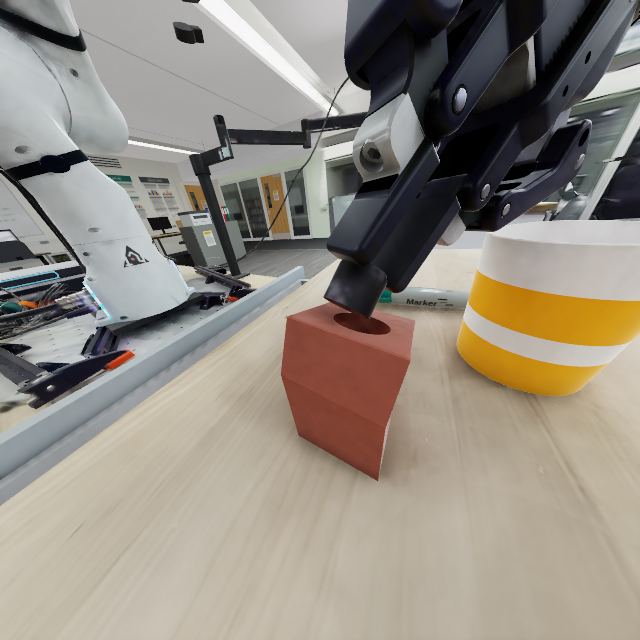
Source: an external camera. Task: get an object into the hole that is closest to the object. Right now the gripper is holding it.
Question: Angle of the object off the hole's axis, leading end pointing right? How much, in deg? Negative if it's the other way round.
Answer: -13

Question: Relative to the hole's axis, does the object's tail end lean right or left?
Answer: Right

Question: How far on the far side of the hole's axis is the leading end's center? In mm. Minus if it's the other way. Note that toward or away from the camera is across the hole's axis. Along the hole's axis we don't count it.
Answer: -2

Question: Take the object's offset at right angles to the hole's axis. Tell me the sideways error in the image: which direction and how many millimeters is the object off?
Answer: Left, 7 mm

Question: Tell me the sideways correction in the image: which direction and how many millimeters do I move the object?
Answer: Right, 7 mm

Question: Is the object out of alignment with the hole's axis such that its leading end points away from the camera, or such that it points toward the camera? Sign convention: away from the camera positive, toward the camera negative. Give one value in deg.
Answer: -19

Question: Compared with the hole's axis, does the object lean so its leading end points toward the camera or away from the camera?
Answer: Toward
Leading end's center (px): (345, 308)
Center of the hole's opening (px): (361, 322)
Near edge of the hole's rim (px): (360, 332)
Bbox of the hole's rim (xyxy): [333, 312, 390, 334]
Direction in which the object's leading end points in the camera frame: [-0.44, 0.90, 0.04]
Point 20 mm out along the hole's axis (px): (373, 272)
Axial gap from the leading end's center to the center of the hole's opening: 5 mm
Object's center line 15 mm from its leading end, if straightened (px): (354, 269)
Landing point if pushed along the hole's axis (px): (343, 319)
